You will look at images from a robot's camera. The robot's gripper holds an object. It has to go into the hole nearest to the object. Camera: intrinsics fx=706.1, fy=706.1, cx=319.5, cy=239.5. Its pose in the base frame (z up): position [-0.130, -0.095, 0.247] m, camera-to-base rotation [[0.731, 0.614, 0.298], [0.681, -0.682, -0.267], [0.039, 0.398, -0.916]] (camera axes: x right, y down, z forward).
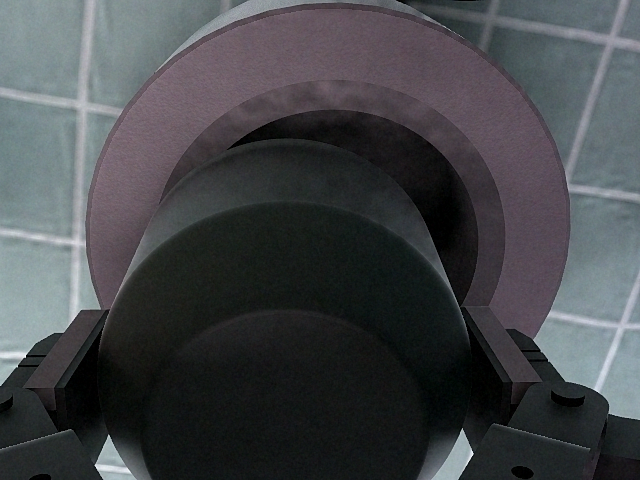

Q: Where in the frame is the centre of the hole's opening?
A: (330,256)
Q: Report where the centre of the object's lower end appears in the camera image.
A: (288,288)
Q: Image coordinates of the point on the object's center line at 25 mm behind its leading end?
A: (287,330)
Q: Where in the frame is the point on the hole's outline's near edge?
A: (324,109)
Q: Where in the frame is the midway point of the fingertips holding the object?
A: (287,348)
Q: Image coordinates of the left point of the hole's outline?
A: (182,265)
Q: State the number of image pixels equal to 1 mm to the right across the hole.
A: 3.9
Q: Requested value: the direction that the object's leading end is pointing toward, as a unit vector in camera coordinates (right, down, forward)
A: [-0.04, -0.30, 0.95]
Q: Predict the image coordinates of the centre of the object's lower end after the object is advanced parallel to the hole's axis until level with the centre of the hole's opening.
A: (288,276)
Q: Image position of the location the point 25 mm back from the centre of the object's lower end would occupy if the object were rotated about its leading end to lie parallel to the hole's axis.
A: (288,341)
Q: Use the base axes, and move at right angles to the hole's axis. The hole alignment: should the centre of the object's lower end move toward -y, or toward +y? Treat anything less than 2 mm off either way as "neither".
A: +y
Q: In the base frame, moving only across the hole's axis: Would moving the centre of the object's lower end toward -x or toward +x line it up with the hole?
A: +x
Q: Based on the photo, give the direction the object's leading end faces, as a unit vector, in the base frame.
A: [0.08, -0.08, -0.99]
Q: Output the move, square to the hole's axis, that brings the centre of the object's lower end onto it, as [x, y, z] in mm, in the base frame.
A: [4.4, 11.6, 0.0]
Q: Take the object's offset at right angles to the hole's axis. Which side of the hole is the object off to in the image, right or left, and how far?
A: Left, 11.4 mm
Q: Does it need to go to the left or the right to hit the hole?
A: right
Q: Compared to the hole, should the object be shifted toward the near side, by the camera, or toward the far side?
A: Toward the near side, 4.9 mm.
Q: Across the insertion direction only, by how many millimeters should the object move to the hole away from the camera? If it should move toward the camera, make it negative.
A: -4.9 mm
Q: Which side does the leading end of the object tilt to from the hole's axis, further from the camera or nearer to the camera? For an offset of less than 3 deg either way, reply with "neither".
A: further
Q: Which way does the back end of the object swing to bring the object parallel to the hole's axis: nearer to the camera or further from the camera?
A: further
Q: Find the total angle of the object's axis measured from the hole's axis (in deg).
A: 6
